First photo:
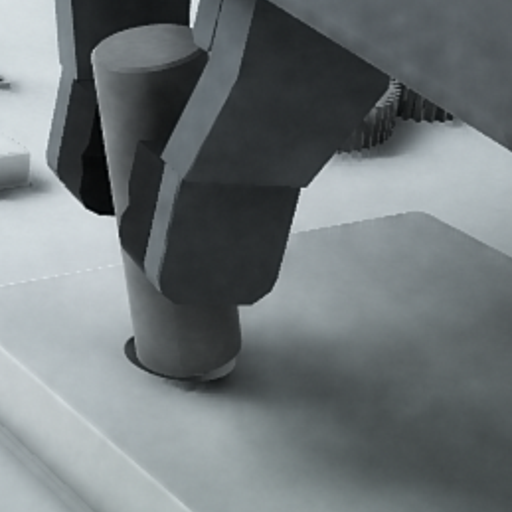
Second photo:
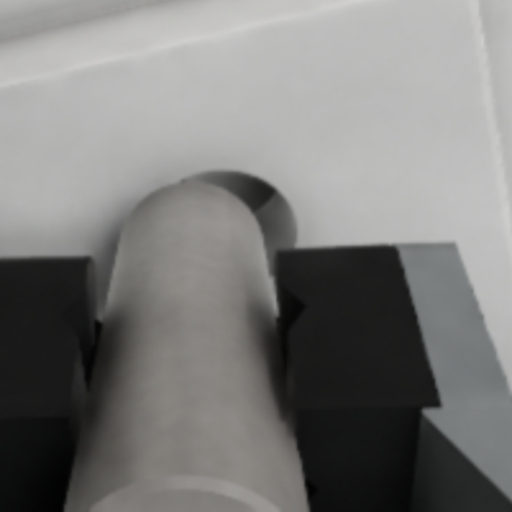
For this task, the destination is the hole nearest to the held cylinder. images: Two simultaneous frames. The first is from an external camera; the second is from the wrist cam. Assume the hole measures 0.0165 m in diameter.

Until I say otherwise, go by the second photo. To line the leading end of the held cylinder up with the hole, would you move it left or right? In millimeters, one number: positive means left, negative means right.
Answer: -3.4
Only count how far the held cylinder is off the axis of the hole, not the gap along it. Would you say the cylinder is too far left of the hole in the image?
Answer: Yes
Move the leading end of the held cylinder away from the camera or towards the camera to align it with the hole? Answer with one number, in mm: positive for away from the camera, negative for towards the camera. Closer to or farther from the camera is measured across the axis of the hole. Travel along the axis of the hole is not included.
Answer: 0.2
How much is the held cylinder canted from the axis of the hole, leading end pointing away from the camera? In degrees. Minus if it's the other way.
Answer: 15
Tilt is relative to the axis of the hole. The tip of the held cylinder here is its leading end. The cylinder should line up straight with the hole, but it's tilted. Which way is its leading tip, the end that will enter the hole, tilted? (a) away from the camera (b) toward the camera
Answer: a
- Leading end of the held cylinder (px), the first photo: (189, 348)
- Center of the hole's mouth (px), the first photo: (179, 353)
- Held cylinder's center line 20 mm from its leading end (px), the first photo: (173, 232)
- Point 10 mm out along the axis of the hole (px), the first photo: (187, 294)
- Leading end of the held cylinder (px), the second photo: (191, 249)
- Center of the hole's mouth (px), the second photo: (221, 234)
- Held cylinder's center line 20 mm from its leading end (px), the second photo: (189, 343)
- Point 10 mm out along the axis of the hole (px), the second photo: (224, 296)
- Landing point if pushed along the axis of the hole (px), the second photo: (191, 234)
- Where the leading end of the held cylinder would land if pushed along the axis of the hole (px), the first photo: (187, 364)
